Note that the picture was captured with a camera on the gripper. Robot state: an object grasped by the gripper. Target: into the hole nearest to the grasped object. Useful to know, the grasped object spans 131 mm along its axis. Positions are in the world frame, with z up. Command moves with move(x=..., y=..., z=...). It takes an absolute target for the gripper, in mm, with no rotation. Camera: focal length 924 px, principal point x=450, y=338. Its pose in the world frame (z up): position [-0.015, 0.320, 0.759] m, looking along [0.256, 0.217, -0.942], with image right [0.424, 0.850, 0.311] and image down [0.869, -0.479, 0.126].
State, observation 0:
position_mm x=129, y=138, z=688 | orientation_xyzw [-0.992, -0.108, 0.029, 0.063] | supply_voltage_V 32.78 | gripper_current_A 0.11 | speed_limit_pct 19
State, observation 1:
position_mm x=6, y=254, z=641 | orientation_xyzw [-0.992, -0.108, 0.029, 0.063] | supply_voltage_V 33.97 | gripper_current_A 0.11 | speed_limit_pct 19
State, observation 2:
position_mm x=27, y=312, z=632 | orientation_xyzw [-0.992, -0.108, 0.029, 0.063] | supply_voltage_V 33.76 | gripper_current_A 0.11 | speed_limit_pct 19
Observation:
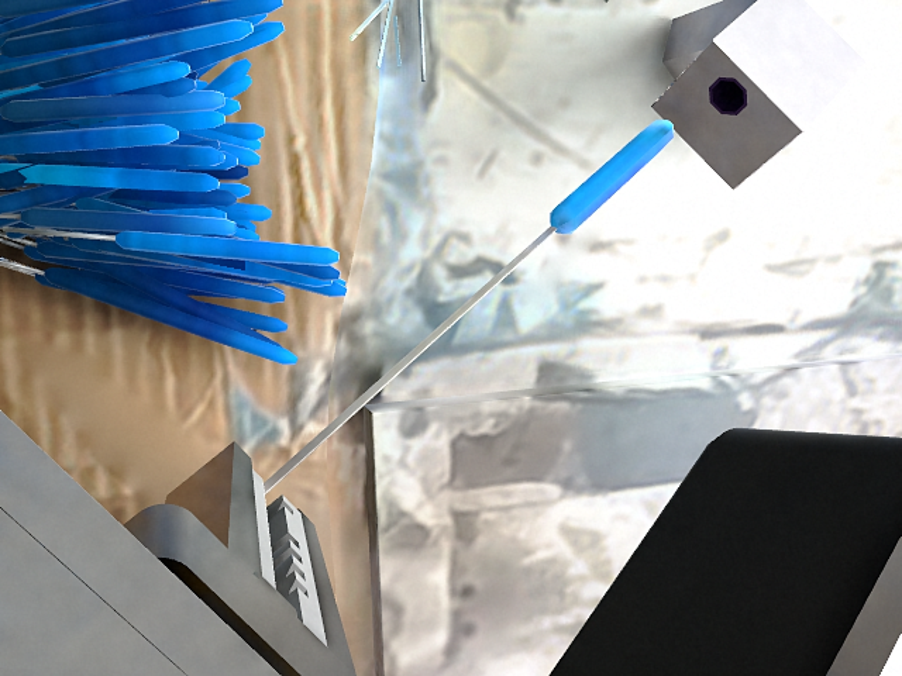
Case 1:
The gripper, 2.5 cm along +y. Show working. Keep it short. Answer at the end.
Now at x=27, y=312, z=632
Move by x=0, y=25, z=0
x: 27 + 0 = 27
y: 312 + 25 = 337
z: 632 + 0 = 632
So: move(x=27, y=337, z=632)
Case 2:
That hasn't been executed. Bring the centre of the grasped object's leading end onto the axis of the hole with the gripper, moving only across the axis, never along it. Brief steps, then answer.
Now at x=27, y=312, z=632
Move by x=6, y=-1, z=-4
x: 27 + 6 = 33
y: 312 - 1 = 311
z: 632 - 4 = 628
So: move(x=33, y=311, z=628)
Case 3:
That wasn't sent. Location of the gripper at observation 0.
x=129, y=138, z=688
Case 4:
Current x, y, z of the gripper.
x=27, y=312, z=632
